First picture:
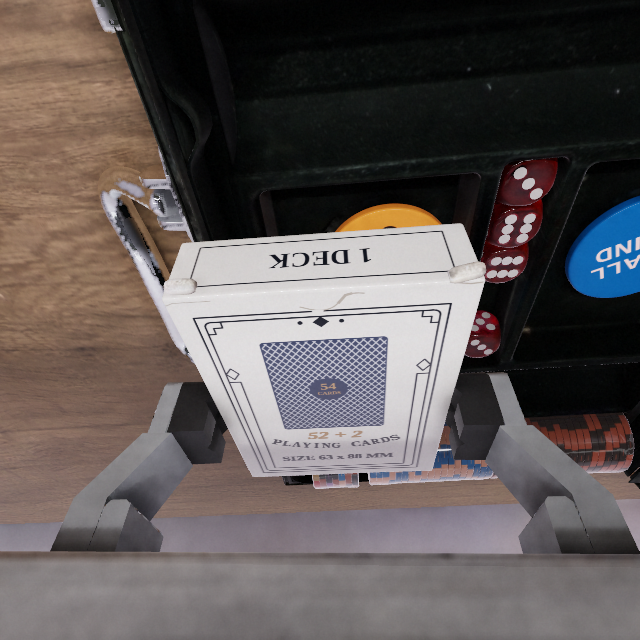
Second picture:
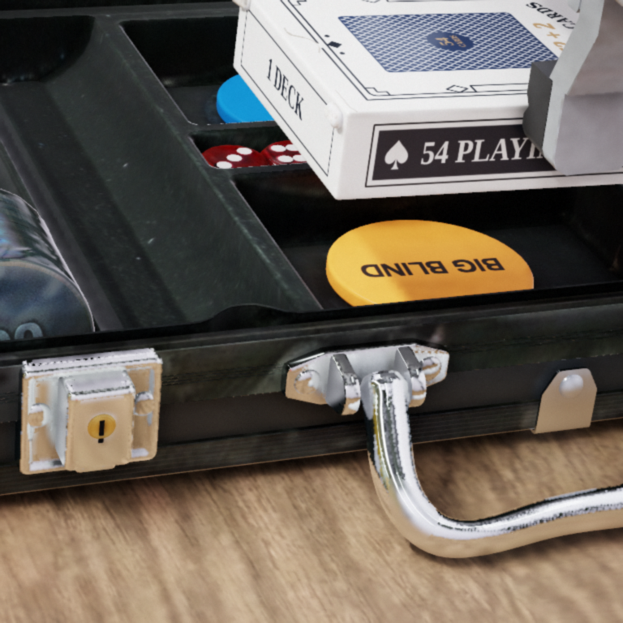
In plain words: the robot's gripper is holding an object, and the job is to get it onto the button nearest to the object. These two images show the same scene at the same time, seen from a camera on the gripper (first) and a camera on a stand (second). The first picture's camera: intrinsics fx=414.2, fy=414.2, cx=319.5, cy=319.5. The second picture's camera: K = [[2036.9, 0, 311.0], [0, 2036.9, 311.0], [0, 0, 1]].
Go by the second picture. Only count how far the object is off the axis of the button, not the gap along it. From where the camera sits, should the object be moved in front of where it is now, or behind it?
behind
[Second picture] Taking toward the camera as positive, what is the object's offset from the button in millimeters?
23.2 mm
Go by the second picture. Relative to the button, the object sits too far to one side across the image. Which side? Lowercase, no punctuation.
right
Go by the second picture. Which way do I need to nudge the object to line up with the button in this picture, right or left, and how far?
Left, 5.7 mm
